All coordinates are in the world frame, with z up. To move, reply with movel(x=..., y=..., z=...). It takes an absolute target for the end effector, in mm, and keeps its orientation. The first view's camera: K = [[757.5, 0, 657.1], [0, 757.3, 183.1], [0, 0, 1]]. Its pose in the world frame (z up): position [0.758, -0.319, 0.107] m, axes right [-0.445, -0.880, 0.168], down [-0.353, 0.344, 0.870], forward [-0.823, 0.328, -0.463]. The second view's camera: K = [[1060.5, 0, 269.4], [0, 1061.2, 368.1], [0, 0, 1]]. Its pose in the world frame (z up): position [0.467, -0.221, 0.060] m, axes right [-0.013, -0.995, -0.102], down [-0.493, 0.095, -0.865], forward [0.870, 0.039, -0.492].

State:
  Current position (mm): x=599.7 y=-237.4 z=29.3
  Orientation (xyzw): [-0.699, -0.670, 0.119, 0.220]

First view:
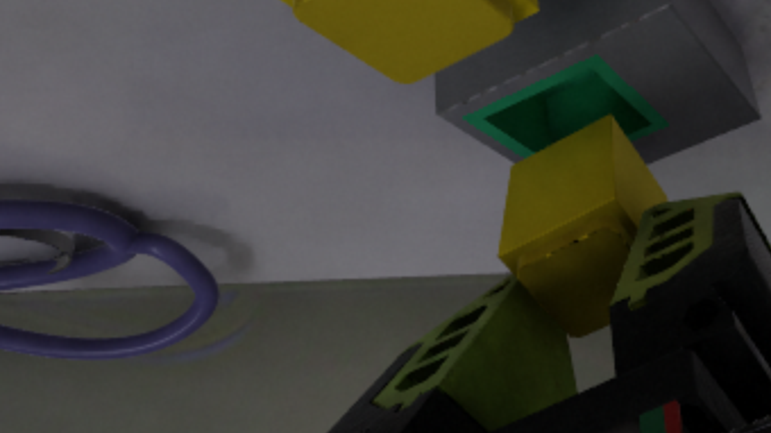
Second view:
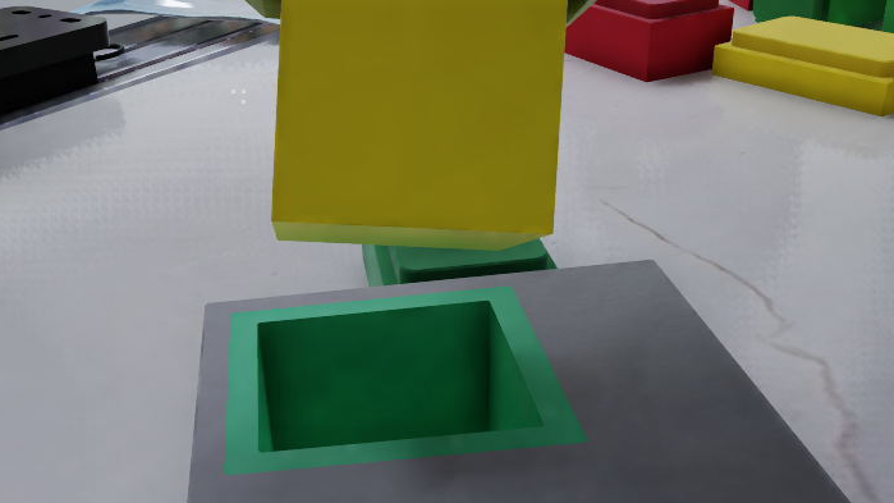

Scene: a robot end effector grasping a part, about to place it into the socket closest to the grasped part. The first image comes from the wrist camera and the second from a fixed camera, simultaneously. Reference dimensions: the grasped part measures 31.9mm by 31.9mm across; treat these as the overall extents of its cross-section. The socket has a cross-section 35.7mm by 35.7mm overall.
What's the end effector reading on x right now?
599.7 mm
